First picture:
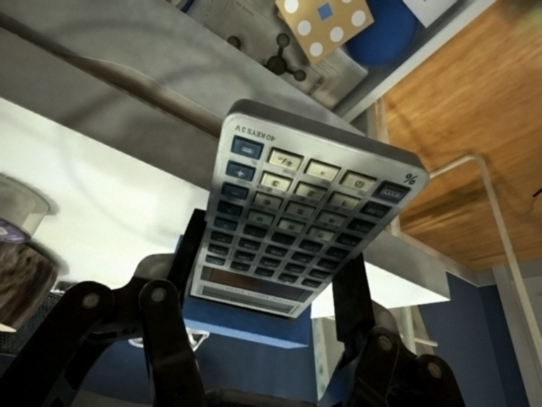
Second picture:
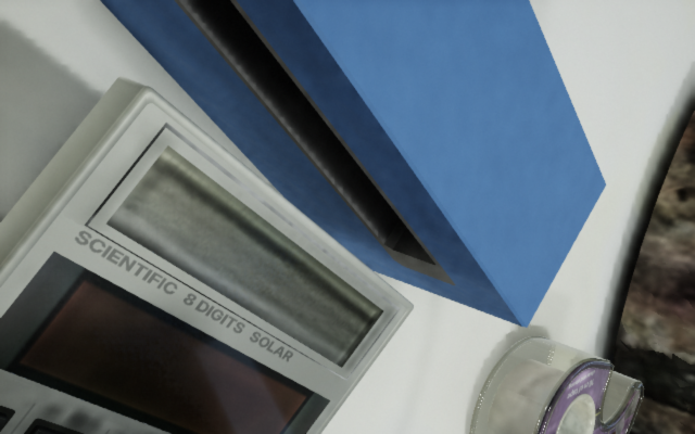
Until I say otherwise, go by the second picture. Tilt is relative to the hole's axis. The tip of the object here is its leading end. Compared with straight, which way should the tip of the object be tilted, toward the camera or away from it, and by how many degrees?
Away from the camera, 12°
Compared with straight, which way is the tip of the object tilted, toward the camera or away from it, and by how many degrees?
Toward the camera, 12°
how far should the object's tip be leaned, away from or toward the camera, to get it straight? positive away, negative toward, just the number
+12°
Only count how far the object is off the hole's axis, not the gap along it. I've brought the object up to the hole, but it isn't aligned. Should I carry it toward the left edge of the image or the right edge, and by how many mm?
The left edge, 2 mm
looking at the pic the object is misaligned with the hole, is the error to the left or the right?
to the right
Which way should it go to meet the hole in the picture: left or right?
Left
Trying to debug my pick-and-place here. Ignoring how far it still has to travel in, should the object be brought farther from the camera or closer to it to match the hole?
Farther
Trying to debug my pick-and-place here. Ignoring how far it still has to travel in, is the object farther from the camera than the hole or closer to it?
Closer
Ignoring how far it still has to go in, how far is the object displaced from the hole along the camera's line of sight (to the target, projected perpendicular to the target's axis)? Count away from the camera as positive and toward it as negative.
-1 mm
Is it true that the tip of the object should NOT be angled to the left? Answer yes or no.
no
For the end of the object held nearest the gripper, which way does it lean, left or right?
left
